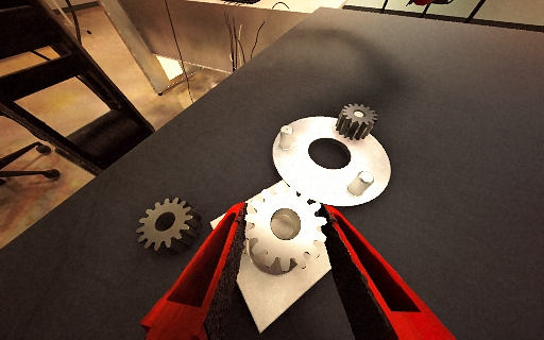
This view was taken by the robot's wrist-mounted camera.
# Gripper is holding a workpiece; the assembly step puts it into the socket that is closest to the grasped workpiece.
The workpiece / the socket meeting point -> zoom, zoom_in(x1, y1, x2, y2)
zoom_in(210, 200, 330, 320)
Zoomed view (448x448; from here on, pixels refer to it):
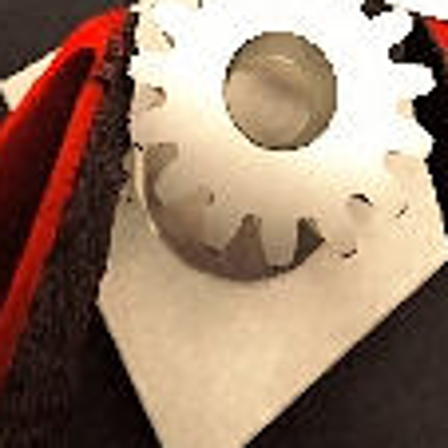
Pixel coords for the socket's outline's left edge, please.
[134, 154]
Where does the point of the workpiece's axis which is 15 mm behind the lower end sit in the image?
[275, 93]
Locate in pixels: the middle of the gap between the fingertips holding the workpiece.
[272, 65]
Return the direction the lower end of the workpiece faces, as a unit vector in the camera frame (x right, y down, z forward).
[-0.01, 0.38, 0.93]
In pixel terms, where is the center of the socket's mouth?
[242, 154]
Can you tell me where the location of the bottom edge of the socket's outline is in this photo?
[244, 283]
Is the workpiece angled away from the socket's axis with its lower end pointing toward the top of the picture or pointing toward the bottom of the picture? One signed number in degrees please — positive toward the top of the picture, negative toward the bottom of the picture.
13
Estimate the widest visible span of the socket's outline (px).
233
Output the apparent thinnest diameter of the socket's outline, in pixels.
215
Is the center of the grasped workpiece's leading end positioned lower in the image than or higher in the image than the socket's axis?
Higher
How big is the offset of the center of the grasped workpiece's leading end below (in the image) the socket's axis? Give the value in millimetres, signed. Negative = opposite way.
-3.3
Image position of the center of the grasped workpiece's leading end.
[268, 99]
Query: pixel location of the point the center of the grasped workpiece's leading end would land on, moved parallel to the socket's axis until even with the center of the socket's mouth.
[260, 137]
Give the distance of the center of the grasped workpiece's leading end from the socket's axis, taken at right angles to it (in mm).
5.1
